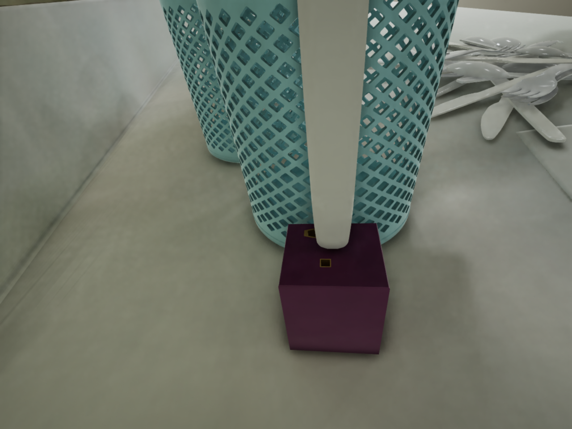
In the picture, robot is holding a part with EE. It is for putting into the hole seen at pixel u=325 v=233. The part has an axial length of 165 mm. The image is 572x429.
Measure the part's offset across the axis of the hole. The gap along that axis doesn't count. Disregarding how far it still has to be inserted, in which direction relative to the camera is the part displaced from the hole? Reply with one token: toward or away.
toward
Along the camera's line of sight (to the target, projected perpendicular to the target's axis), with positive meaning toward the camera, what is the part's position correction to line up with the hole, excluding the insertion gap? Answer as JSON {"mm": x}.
{"mm": -7}
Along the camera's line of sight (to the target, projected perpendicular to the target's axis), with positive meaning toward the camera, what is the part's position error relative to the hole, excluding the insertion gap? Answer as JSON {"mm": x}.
{"mm": 7}
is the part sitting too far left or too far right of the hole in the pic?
too far right
